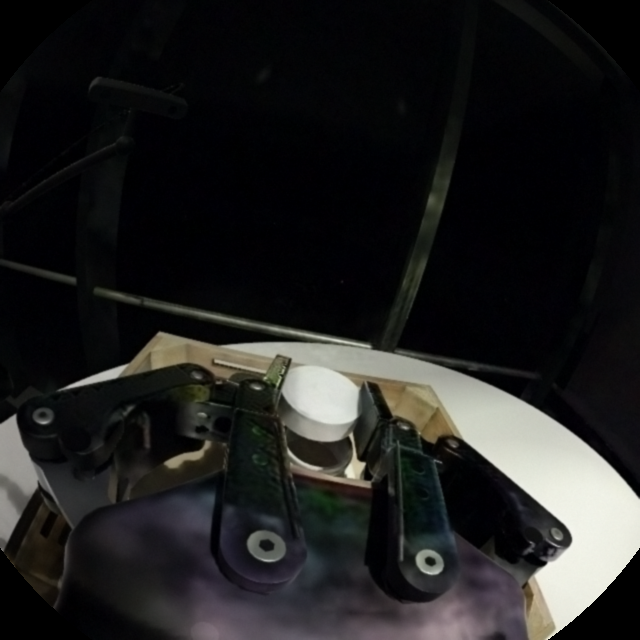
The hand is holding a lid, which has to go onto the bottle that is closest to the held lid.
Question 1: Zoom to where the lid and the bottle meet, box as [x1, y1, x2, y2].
[250, 330, 420, 500]
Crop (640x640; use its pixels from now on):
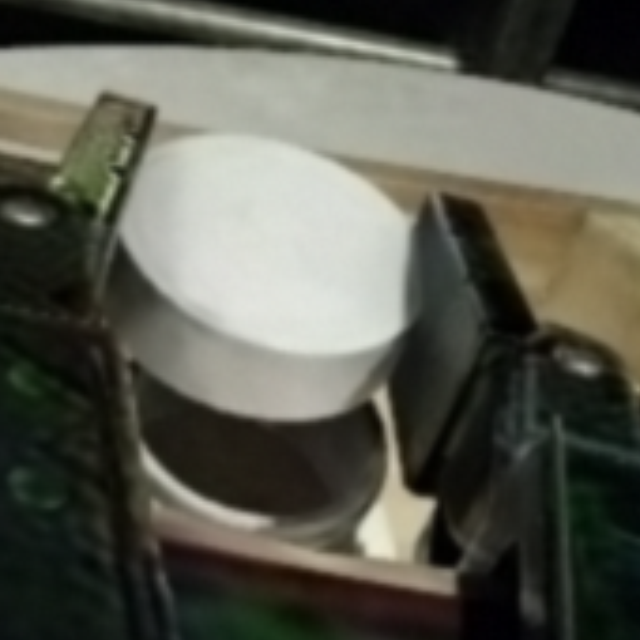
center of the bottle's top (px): (255, 413)
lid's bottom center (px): (250, 299)
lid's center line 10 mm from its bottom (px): (273, 240)
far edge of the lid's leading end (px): (284, 213)
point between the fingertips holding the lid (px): (270, 215)
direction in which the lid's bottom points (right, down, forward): [-0.28, 0.88, 0.39]
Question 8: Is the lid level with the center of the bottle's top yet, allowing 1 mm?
no
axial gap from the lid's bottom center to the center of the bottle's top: 11.0 mm
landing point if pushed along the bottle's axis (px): (229, 357)
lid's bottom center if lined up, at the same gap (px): (278, 355)
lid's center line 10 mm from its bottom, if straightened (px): (271, 239)
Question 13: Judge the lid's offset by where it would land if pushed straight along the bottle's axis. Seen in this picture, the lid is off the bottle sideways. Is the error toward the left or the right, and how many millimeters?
Toward the left, 5.7 mm
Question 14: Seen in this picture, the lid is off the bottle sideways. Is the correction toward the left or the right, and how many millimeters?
Toward the right, 5.7 mm
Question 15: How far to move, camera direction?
8.0 mm toward the camera.
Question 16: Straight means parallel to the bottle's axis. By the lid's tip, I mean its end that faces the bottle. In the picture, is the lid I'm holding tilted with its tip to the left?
Yes
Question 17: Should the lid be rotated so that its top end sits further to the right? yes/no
no
